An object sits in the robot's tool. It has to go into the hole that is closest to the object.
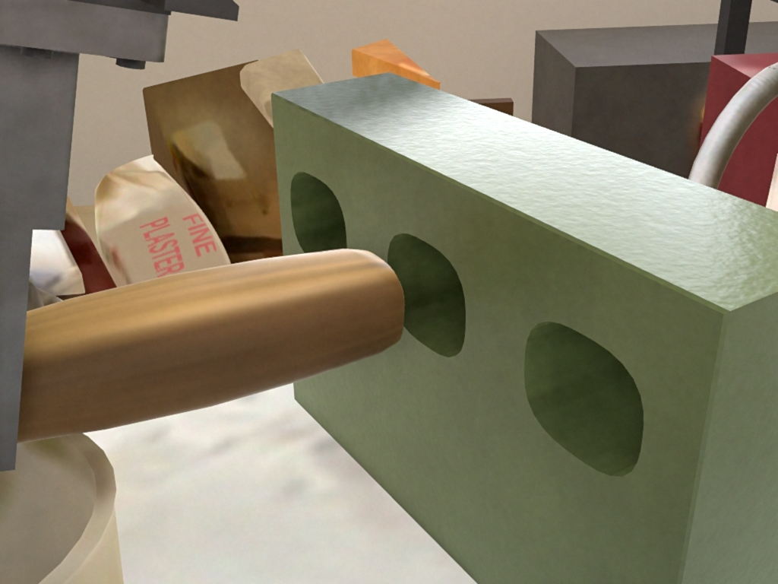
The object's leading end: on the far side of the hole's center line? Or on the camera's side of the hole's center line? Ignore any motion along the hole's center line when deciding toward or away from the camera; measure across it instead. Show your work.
Leading end at [383, 295], hole at [424, 294]
Gap along the axis ≈ 11.4 mm
Pushed straight in, it lands at [425, 282]
Its miss has a component of 4.3 px towards the camera
Scale that way ≈ 2.22 px/mm
Offset = 4.3 / 2.22 = 1.9 mm
Final answer: camera's side

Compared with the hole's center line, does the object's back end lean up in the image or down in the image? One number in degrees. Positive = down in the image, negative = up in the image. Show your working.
Leading end at [383, 295]
50 mm back along its center line: [163, 345]
If it were straight, that would be at [168, 362]
The difference has a component of 17.0 px up in the image
At about 5.1 px/mm, that's 17.0 / 5.1 = 3.3 mm
Its back end leans asin(3.3 / 50) = 4° that way, so its leading end points down in the image
Final answer: -4

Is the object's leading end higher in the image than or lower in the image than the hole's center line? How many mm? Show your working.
Leading end at [383, 295], hole at [424, 294]
Gap along the axis ≈ 11.4 mm
Pushed straight in, it lands at [425, 282]
Its miss has a component of 11.6 px up in the image
Scale that way ≈ 4.36 px/mm
Offset = 11.6 / 4.36 = 2.7 mm
Final answer: 2.7 mm higher

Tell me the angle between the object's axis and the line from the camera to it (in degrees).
62

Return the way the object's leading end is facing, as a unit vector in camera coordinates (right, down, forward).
[0.86, -0.20, 0.47]
